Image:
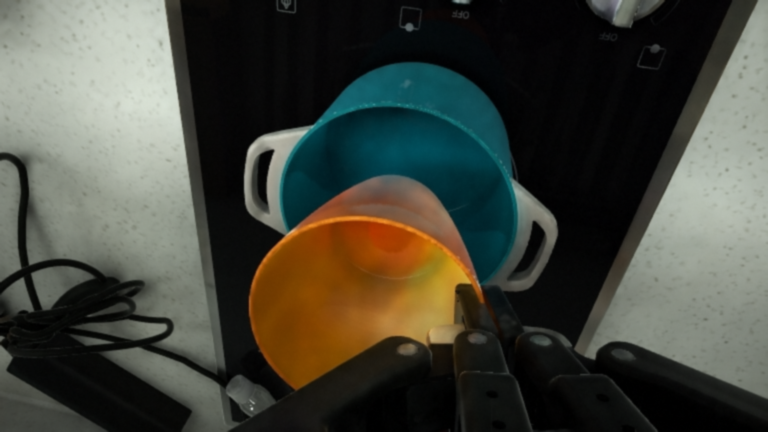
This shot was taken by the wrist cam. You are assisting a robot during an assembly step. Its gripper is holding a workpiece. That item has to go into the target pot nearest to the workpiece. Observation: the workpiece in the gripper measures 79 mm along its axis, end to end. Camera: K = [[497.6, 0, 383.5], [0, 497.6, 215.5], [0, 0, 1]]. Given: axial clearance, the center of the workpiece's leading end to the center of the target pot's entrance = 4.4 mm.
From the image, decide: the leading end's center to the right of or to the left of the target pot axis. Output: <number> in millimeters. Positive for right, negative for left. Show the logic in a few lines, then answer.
Leading end at [393, 224], target pot at [394, 218]
Gap along the axis ≈ 4.4 mm
Pushed straight in, it lands at [394, 219]
Its miss has a component of 0.7 px right
Scale that way ≈ 2.11 px/mm
Offset = 0.7 / 2.11 = 0.3 mm
=> 0.3

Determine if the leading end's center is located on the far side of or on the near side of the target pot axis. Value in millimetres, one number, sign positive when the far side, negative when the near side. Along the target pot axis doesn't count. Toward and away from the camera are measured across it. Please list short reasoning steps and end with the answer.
Leading end at [393, 224], target pot at [394, 218]
Gap along the axis ≈ 4.4 mm
Pushed straight in, it lands at [394, 219]
Its miss has a component of 0.6 px to the far side
Scale that way ≈ 1.74 px/mm
Offset = 0.6 / 1.74 = 0.3 mm
=> 0.3

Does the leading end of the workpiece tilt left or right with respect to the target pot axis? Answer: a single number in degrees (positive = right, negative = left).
0

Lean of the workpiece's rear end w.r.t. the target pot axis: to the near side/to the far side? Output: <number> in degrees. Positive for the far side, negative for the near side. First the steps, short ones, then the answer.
If it were straight, the workpiece would be seen about 35° from end-on
It's seen about 26° from end-on
Its rear end leans 35 - 26 = 9° to the near side, so its leading end points to the far side
=> -9
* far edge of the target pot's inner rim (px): [370, 300]
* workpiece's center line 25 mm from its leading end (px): [386, 249]
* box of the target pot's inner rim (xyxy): [283, 107, 513, 305]
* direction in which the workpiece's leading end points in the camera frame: [0.14, -0.41, 0.90]
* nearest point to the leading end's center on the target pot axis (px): [392, 223]
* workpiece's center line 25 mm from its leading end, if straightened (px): [383, 256]
